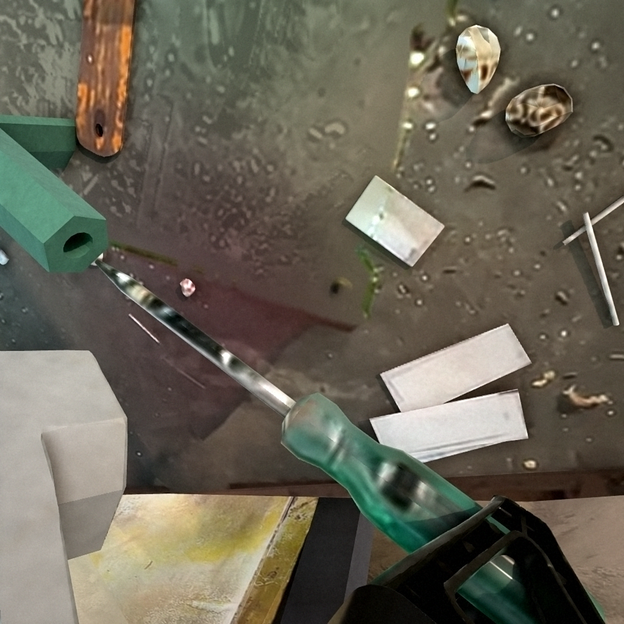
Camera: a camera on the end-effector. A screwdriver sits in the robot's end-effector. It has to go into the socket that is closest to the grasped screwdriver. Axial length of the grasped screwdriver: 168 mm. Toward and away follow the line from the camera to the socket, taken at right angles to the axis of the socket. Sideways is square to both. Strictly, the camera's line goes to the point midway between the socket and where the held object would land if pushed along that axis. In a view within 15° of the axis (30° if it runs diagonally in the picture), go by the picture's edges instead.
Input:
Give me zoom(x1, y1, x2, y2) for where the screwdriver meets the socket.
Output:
zoom(50, 190, 160, 300)
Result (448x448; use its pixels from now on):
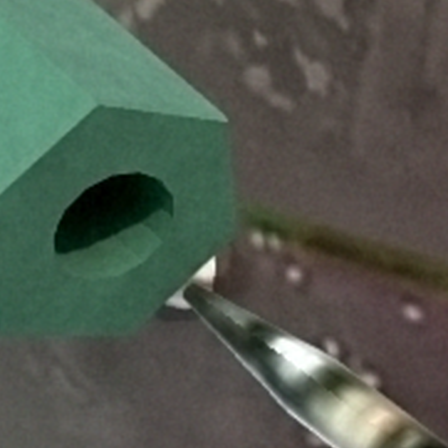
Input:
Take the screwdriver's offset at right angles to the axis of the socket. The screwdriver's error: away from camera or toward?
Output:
Away from the camera.
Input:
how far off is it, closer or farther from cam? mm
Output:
farther, 9.6 mm
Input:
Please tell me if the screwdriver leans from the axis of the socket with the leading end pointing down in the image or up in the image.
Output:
Down
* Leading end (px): (191, 292)
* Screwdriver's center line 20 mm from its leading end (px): (366, 427)
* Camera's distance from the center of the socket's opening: 15.6 cm
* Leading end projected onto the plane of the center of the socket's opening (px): (182, 284)
